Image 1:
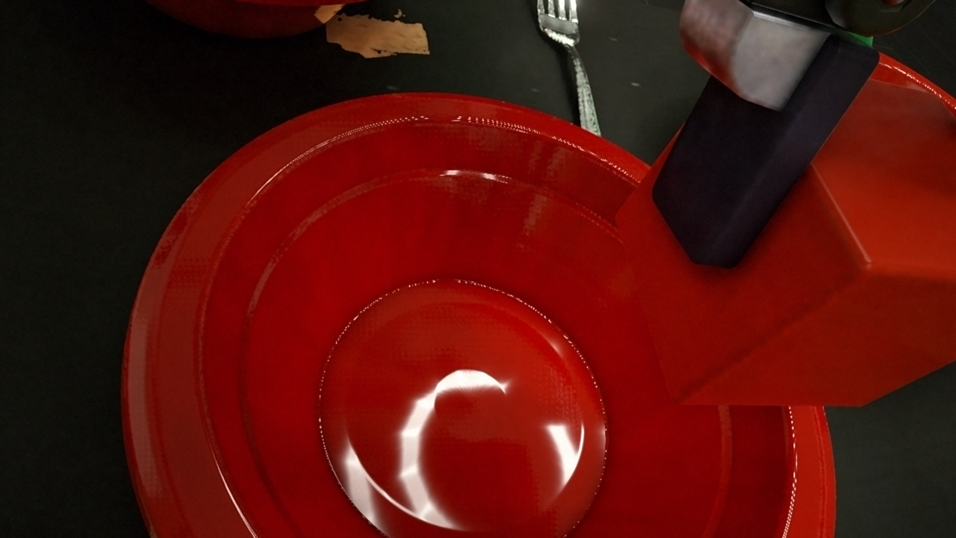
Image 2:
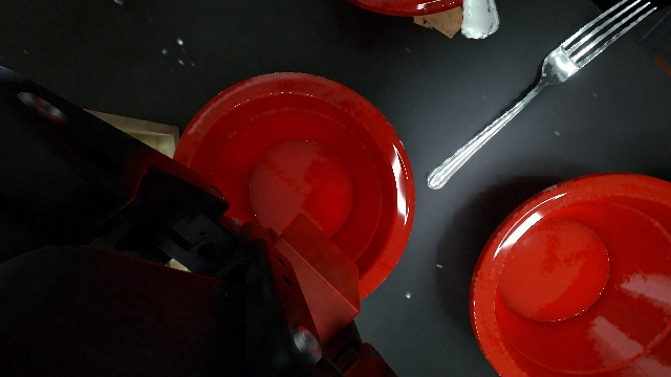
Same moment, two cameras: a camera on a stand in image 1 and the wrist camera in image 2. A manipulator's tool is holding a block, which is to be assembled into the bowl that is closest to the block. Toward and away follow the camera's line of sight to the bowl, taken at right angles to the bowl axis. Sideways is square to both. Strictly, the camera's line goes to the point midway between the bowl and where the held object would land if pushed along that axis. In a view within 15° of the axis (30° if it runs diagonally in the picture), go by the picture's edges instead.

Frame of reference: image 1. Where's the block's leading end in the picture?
(731, 308)
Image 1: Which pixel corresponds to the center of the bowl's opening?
(527, 327)
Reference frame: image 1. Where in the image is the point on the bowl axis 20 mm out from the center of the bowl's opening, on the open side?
(560, 283)
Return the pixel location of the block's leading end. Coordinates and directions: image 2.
(303, 264)
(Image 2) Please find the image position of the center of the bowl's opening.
(287, 203)
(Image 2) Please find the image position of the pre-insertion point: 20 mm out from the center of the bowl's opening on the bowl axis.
(279, 208)
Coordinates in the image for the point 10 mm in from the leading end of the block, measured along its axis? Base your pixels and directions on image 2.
(300, 272)
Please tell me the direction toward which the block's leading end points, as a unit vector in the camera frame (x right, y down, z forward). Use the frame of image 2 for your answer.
[0.06, -0.12, 0.99]
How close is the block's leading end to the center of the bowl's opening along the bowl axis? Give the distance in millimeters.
31.0 mm
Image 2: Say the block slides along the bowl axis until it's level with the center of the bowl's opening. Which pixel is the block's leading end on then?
(311, 246)
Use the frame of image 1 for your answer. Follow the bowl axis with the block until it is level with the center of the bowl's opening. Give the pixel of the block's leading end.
(655, 370)
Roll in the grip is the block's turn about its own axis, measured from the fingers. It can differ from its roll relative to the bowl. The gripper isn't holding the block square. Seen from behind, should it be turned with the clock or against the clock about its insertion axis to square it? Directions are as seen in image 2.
It should be turned with the clock.
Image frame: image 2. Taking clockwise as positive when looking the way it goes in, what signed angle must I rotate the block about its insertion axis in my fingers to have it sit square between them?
3°
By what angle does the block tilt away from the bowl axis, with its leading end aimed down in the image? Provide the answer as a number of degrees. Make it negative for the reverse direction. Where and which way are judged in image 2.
0
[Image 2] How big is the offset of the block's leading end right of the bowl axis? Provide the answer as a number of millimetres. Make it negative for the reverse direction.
16.5
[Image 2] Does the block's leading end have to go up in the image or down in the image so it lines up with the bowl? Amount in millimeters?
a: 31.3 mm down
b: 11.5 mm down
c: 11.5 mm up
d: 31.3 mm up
d
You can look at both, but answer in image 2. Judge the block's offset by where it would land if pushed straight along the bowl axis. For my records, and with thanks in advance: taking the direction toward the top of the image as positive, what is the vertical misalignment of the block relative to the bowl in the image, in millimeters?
-31.3 mm
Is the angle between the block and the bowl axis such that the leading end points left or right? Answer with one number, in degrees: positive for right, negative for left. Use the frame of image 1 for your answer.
0
